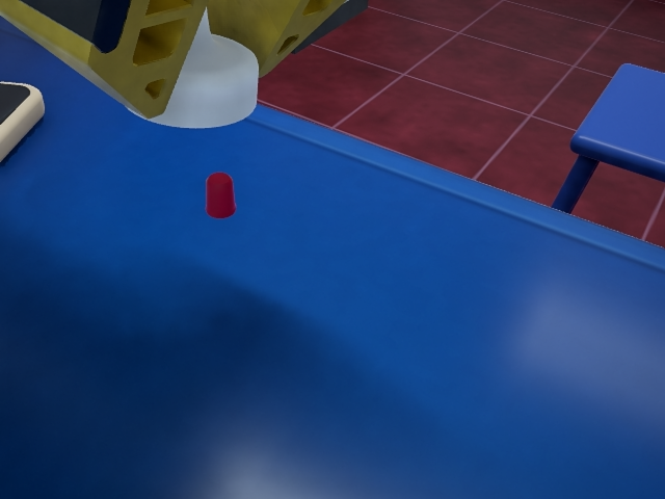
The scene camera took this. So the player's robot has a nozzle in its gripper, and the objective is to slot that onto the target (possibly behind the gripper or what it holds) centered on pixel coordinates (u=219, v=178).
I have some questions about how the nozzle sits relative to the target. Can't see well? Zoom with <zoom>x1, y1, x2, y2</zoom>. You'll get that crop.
<zoom>70, 20, 300, 250</zoom>
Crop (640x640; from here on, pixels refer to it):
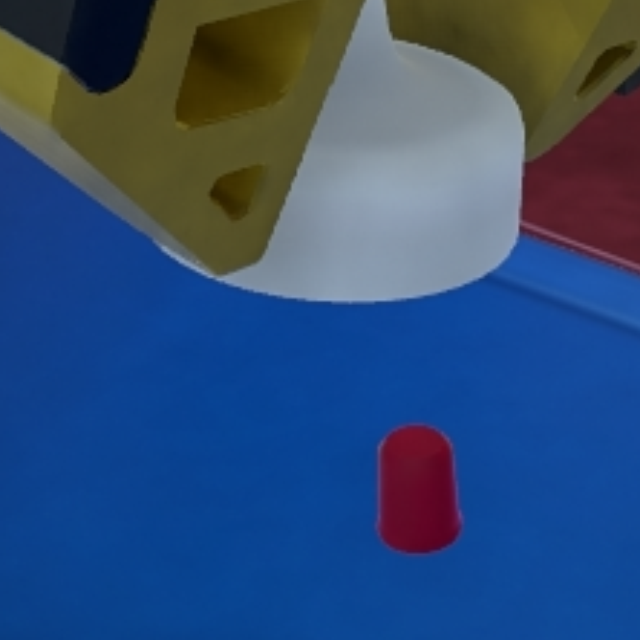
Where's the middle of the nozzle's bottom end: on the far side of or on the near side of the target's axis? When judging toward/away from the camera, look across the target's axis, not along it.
near side
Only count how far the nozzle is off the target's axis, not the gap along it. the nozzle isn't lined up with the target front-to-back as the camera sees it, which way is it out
forward, toward the camera
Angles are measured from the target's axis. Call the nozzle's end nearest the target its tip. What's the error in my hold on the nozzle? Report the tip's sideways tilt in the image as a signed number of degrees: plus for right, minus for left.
-5°
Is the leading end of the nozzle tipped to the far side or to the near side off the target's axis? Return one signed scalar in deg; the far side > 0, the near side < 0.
-4
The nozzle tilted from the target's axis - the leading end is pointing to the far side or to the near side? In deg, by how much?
4 deg to the near side
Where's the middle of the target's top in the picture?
(414, 441)
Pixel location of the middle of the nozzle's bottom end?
(333, 218)
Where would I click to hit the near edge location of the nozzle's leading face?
(337, 303)
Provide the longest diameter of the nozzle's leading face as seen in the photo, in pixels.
376
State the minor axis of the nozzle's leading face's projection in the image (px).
156
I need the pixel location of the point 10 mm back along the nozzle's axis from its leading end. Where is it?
(334, 107)
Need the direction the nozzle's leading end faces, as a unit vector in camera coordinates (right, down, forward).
[-0.13, 0.81, 0.58]
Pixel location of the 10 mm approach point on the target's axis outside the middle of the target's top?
(409, 352)
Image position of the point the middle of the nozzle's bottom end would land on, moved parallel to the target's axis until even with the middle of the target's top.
(353, 457)
